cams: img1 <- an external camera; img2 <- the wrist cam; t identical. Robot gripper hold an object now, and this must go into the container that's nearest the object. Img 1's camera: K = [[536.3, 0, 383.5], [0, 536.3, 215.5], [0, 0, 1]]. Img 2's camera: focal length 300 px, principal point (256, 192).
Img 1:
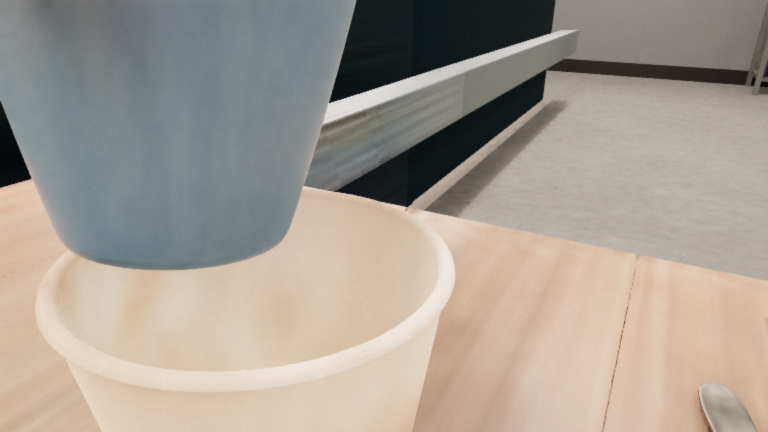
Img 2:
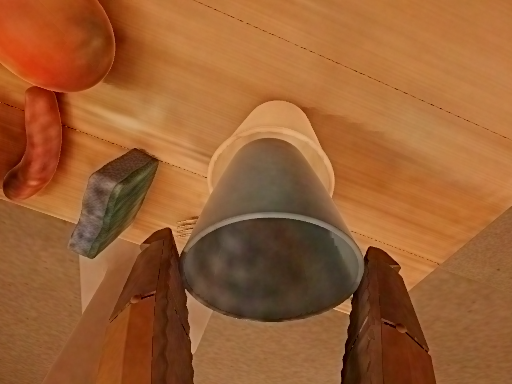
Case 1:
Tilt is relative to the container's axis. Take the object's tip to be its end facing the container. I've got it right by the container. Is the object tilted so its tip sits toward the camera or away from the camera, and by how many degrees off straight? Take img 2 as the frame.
Tip toward the camera, 3.5°
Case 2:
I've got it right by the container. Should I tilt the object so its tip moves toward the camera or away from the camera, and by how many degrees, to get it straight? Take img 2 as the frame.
Tip away from the camera, 3.5°
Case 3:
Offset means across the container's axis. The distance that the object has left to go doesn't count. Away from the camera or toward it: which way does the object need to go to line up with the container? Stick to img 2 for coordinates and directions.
away
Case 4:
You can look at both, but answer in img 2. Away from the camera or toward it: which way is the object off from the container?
toward
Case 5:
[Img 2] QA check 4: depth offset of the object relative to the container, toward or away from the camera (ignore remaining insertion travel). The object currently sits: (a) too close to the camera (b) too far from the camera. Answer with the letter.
a
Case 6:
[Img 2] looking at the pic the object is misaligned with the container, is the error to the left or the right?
to the left
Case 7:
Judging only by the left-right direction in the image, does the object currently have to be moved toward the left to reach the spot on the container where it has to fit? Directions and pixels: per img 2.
No
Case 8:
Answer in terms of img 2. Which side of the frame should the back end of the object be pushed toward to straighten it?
Left
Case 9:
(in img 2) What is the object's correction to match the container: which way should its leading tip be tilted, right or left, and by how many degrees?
Right, 5.7 degrees
